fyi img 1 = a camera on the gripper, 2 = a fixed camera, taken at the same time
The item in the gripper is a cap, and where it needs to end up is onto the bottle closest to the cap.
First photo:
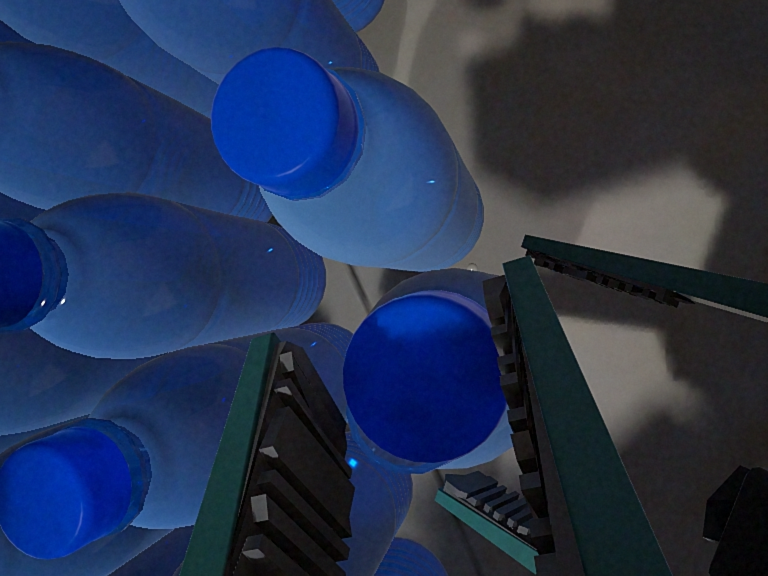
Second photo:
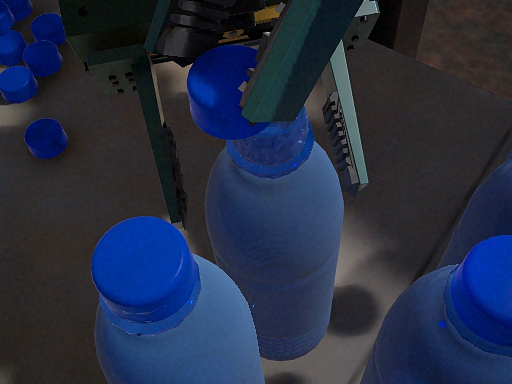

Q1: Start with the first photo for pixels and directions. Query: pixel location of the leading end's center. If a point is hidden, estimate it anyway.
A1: (434, 368)

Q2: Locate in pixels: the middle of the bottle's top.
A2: (405, 411)

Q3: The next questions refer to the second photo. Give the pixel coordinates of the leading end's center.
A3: (234, 104)

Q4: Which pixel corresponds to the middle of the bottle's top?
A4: (267, 108)

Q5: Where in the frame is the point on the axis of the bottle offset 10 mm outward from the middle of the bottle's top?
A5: (266, 87)

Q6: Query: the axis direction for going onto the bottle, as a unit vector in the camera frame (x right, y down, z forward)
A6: [0.06, 0.53, 0.85]

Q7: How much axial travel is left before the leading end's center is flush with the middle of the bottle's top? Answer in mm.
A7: 1.9 mm

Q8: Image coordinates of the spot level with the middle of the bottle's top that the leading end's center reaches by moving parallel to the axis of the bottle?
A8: (235, 108)

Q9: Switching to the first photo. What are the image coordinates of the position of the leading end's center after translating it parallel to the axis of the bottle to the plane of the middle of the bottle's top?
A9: (436, 366)

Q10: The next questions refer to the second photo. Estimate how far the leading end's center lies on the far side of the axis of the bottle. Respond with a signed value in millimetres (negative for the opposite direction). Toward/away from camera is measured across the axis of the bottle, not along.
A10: 1.5

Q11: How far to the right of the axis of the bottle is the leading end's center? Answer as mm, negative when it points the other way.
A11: -10.6

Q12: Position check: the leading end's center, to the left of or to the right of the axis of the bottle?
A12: Left

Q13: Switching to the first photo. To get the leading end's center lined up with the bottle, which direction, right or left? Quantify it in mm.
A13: Left, 5.9 mm

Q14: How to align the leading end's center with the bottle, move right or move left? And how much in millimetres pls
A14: Left, 5.9 mm
